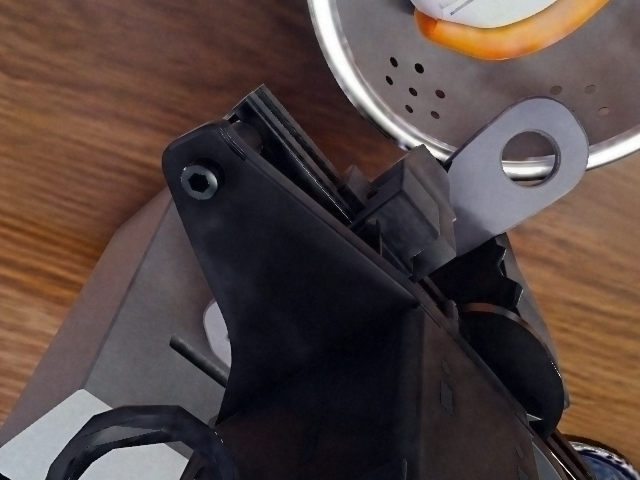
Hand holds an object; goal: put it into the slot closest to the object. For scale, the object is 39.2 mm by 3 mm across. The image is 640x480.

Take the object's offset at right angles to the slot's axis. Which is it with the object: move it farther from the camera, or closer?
Move it closer to the camera, 2.8 mm.
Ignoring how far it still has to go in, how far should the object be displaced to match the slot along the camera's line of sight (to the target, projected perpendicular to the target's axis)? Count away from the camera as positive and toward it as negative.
-2.8 mm
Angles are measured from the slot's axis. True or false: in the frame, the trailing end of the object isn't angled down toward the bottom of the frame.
True
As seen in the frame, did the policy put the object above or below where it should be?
Above
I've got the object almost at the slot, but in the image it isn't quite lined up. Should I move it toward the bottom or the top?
bottom
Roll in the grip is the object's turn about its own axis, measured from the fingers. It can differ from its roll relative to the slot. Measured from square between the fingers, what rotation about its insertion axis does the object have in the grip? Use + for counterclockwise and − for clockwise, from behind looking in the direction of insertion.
-5°
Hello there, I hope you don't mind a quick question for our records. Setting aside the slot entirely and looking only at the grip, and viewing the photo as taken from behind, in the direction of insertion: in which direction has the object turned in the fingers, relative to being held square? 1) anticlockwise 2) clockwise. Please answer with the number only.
2
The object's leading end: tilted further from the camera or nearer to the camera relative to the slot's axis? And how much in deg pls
Nearer, 12 degrees
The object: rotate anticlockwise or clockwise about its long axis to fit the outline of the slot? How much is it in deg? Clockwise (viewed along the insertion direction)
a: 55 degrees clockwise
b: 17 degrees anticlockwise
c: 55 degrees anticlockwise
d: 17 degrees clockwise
b
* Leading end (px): [239, 379]
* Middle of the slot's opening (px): [233, 386]
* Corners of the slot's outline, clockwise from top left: [173, 332], [290, 422], [288, 436], [168, 345]
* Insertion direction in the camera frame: [-0.75, 0.54, 0.38]
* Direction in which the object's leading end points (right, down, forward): [-0.77, 0.62, 0.18]
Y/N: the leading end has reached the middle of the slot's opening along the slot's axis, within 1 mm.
Yes
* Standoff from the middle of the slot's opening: 0.6 mm
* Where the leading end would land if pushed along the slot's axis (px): [237, 380]
